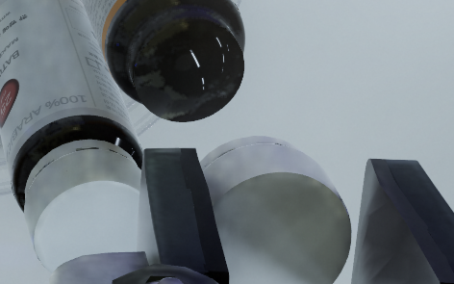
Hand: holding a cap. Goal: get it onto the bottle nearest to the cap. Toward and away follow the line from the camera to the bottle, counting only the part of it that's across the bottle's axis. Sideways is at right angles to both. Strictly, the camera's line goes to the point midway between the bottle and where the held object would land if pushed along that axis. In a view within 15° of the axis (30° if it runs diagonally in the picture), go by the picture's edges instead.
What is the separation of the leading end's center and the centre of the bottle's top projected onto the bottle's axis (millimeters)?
32
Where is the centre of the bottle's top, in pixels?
(189, 73)
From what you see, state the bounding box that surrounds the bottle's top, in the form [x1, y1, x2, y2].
[134, 23, 244, 122]
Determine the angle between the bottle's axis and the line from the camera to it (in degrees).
32
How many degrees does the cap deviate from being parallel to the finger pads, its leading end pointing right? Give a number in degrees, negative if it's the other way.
-5
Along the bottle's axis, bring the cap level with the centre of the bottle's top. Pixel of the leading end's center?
(197, 92)
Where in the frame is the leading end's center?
(251, 203)
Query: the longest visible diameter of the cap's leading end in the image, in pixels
146
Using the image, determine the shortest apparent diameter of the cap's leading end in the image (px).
129
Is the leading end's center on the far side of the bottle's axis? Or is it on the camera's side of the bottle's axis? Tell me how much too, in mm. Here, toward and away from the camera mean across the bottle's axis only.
4 mm to the far side
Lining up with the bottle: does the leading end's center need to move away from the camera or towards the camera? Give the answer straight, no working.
towards
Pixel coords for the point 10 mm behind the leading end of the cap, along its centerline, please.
(268, 233)
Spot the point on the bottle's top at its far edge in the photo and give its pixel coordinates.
(211, 115)
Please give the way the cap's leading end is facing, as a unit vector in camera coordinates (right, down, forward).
[-0.11, -0.35, 0.93]
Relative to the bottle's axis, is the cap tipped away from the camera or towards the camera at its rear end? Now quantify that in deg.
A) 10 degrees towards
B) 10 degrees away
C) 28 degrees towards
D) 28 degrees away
A
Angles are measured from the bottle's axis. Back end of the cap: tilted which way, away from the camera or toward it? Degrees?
Toward the camera, 10°
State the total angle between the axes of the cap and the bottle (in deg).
10
